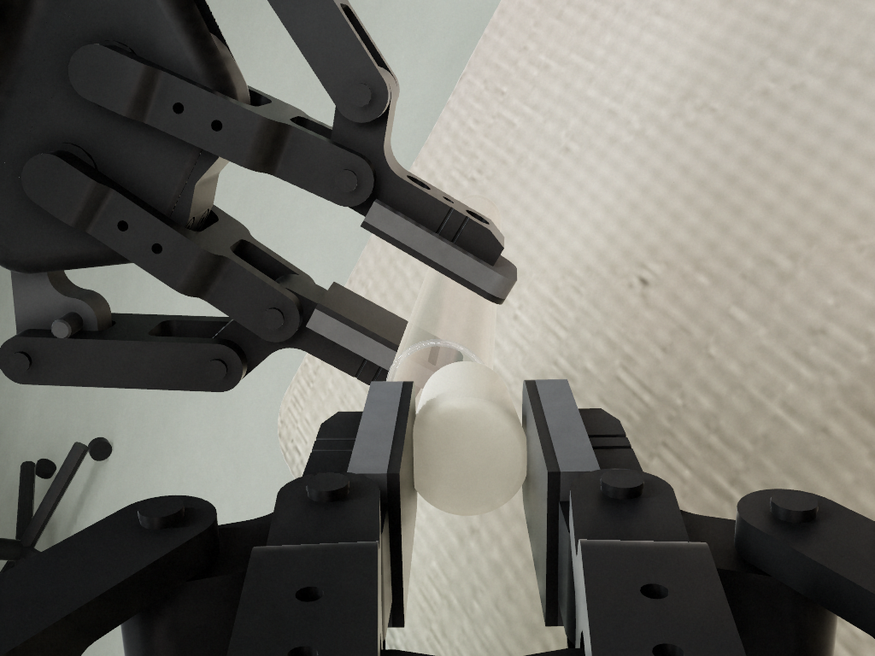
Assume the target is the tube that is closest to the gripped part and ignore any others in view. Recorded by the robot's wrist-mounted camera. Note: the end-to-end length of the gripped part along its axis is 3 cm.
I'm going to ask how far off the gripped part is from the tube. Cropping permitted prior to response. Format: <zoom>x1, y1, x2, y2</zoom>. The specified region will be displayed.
<zoom>310, 290, 550, 530</zoom>
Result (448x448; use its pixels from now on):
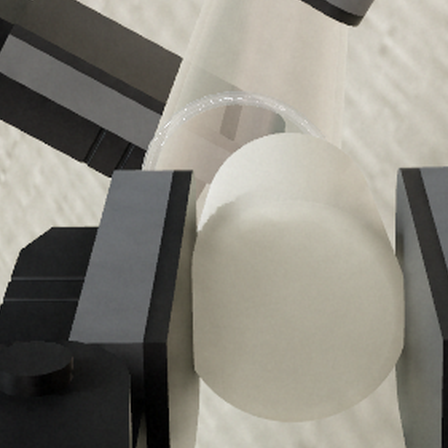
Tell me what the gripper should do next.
Tilt the gripped part's back end 3 degrees left and 3 degrees to the far side, pivoting on its leading end. Shift the gripped part 5.2 mm left and 1.2 mm to the far side. Then push it straight in.
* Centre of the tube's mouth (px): (239, 189)
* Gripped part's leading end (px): (289, 210)
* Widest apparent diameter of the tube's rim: 173 px
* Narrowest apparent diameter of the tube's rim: 164 px
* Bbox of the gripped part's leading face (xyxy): [205, 129, 373, 290]
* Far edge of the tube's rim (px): (225, 270)
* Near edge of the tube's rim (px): (254, 107)
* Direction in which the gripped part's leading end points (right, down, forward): [0.01, -0.22, 0.98]
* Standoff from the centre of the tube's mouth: 7.0 mm
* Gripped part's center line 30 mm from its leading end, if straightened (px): (272, 334)
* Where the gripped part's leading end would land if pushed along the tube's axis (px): (292, 187)
